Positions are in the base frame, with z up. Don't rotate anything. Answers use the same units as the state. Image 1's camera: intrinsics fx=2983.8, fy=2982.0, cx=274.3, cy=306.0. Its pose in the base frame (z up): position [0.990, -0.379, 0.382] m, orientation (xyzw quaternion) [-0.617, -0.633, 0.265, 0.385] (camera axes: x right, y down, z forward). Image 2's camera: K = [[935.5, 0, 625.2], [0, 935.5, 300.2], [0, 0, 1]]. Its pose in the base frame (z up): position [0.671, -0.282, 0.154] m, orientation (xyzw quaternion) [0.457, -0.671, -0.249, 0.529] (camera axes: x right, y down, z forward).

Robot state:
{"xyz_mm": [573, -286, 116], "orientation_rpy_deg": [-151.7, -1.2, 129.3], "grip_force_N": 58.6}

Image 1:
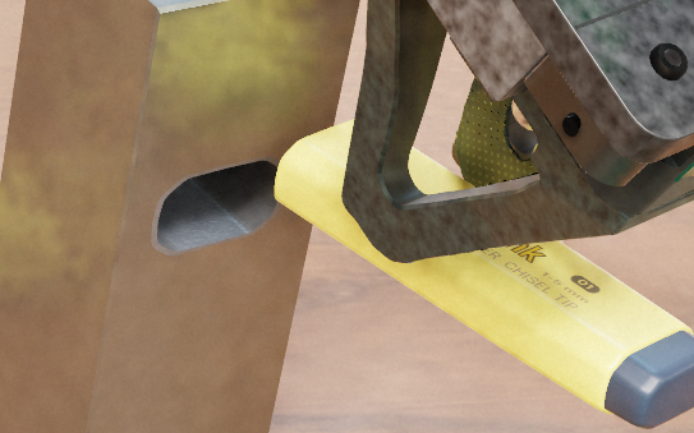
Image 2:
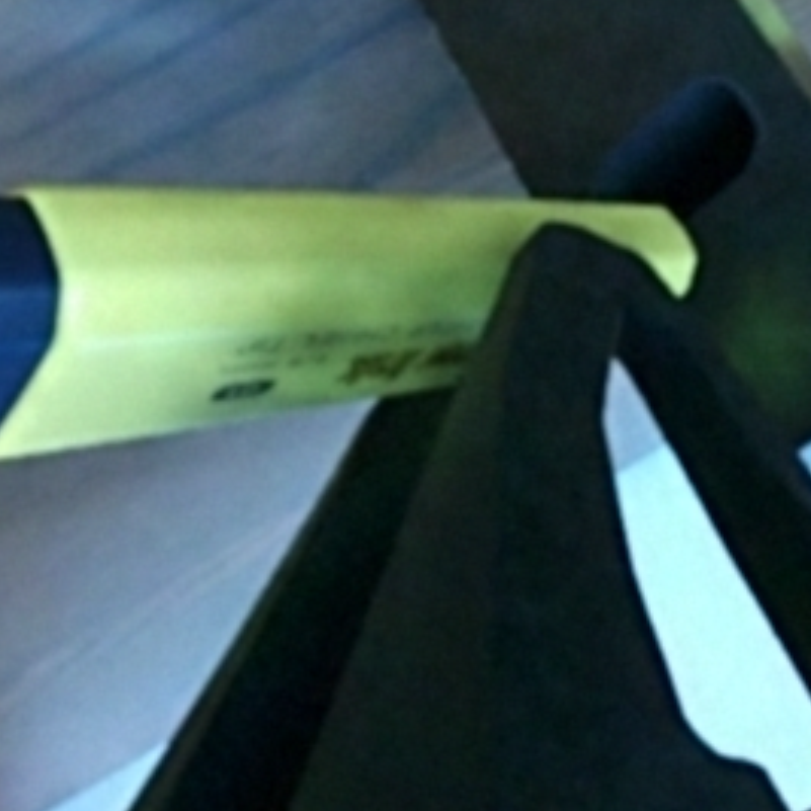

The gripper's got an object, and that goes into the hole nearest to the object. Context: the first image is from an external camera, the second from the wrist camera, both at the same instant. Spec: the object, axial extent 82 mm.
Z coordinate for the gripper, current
116
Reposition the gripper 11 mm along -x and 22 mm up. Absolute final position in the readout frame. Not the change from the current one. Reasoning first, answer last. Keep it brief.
Now at [573, -286, 116]
Move by [-11, 0, 22]
x: 573 - 11 = 562
y: -286 + 0 = -286
z: 116 + 22 = 138
Answer: [562, -286, 138]
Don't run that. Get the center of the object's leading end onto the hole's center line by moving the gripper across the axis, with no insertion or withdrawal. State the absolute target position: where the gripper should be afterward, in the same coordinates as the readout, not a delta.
[579, -296, 102]
